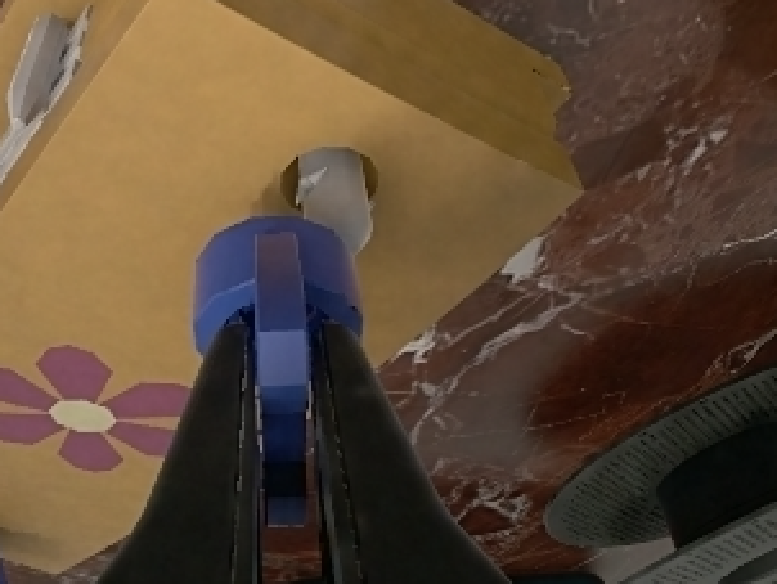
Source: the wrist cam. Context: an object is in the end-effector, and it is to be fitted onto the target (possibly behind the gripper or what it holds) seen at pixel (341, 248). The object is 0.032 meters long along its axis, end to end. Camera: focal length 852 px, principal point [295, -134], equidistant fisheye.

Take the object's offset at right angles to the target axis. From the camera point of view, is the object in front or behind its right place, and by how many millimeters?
Behind, 2.3 mm
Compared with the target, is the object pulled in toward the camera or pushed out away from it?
Pushed out
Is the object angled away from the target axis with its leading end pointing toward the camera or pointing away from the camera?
Away
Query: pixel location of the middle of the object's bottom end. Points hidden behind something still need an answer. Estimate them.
[275, 270]
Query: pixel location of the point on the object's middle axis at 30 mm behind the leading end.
[284, 451]
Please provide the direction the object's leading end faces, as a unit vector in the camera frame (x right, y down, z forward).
[-0.05, -0.30, 0.95]
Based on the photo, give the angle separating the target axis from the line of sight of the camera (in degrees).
49 degrees
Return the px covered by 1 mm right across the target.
7.5
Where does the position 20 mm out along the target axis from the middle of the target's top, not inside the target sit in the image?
[356, 368]
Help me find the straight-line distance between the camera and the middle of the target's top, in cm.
11.8 cm
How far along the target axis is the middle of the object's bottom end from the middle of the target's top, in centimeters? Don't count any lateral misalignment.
0.11 cm
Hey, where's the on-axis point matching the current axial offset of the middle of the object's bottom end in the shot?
[341, 254]
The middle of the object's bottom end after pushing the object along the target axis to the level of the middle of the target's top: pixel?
[274, 264]
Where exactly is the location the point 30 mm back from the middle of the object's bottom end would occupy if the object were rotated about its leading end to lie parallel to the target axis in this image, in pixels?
[285, 462]
